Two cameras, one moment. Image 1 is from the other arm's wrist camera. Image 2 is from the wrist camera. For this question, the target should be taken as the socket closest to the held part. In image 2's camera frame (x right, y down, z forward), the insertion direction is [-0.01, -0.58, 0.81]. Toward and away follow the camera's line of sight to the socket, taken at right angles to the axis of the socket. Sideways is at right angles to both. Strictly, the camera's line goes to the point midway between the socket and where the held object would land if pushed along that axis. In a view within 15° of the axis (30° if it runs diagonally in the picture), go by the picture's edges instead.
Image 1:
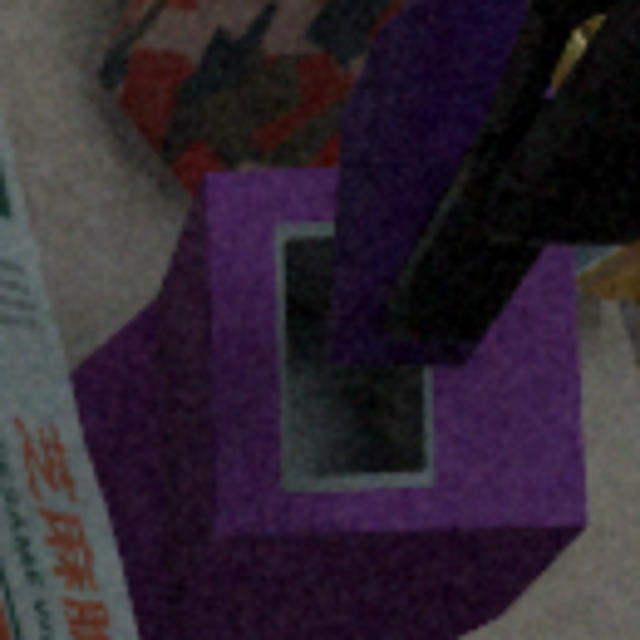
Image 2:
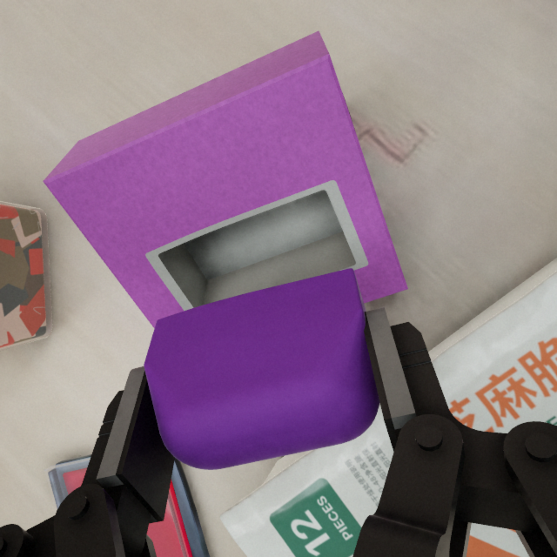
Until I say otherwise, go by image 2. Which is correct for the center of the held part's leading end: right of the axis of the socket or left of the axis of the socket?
Right
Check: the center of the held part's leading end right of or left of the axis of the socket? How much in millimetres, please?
Right, 3.8 mm
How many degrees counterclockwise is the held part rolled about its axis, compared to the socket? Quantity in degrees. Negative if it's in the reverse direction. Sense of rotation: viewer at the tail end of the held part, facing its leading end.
-5
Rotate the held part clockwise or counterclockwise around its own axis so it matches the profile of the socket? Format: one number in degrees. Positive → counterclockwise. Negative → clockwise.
5
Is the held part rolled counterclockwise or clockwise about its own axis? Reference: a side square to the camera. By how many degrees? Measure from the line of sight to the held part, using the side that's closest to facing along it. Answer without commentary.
Counterclockwise, 18°
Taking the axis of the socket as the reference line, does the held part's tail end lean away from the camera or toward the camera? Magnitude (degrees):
Away, 2°
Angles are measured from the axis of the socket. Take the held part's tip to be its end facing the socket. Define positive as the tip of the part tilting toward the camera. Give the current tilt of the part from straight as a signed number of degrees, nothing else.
2
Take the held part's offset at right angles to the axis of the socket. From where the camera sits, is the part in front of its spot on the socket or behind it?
behind
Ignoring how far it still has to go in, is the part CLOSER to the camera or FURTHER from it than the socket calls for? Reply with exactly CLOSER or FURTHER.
FURTHER
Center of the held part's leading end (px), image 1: (402, 242)
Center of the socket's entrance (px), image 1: (354, 353)
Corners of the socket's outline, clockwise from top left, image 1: (282, 237), (417, 232), (428, 472), (291, 476)
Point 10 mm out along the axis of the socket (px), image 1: (373, 321)
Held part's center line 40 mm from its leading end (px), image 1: (497, 60)
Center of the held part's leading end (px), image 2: (266, 327)
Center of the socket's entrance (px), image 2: (257, 258)
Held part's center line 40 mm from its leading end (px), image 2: (266, 436)
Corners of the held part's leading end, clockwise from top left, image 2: (154, 315), (353, 263), (374, 338), (195, 380)
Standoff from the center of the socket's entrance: 33.6 mm
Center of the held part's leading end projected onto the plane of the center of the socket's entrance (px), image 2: (267, 267)
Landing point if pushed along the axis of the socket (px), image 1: (335, 361)
